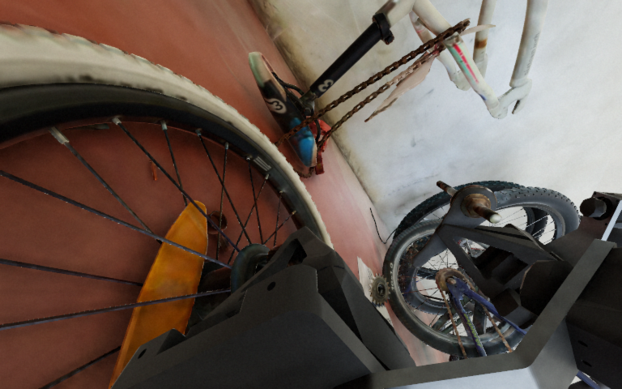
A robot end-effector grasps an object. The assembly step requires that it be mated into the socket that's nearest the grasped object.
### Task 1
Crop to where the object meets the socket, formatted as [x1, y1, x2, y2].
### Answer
[220, 180, 350, 310]
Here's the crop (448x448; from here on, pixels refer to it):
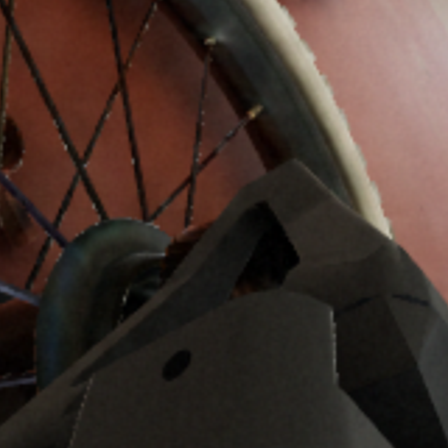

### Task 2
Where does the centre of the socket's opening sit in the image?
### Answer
(179, 343)

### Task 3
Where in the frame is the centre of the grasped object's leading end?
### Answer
(195, 282)

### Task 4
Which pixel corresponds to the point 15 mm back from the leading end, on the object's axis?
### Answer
(245, 269)

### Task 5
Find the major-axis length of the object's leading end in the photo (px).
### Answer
108

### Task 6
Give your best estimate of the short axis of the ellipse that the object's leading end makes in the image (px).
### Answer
76

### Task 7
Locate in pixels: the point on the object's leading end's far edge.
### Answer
(230, 273)

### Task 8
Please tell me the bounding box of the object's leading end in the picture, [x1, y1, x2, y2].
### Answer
[155, 229, 231, 337]

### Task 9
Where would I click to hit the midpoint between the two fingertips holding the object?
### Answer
(304, 217)

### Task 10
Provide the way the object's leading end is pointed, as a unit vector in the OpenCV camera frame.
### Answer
[-0.79, 0.34, 0.52]

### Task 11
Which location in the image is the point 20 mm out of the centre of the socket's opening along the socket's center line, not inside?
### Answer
(257, 320)

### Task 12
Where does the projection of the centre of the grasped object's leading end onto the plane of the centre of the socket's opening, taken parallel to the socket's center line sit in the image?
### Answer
(181, 286)

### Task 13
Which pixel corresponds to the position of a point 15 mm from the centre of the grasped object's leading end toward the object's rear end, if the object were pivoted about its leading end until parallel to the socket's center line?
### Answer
(251, 263)

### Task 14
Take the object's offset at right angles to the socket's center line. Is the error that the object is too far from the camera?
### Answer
Yes

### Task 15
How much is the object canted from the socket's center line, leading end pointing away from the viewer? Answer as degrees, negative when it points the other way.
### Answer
9

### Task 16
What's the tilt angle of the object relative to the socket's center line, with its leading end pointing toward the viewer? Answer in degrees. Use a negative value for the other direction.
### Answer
-9
